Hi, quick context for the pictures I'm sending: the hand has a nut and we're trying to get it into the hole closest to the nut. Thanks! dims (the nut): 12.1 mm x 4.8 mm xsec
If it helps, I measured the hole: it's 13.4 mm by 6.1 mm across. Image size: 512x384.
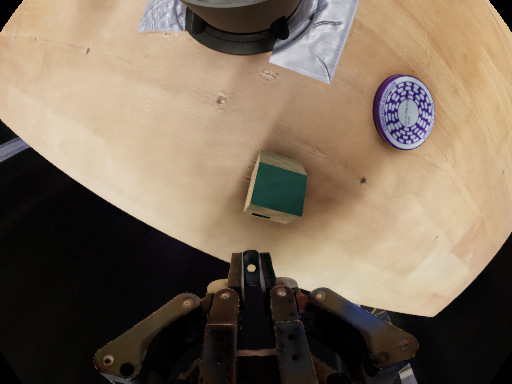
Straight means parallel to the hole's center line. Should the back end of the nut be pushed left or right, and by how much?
Left, 14.7°
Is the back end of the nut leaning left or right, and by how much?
Right, 14.7°
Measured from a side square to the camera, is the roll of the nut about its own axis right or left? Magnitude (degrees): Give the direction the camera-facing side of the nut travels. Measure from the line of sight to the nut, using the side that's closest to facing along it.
Hard to tell from this view: probably between 24.0° left and 3.0° right. A closer look or another angle would help.
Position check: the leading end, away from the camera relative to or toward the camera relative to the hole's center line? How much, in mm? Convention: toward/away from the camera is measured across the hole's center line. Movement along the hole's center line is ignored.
Can't tell exactly from this view: somewhere between 9.0 mm toward and 4.0 mm away. A closer look or another angle would help.
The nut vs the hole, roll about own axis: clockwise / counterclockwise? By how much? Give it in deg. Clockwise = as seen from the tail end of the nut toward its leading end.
Unclear from this view: probably between 4.0° counterclockwise and 31.0° counterclockwise. I'd look again from closer, or from another side.
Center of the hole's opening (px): (261, 216)
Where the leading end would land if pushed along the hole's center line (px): (257, 216)
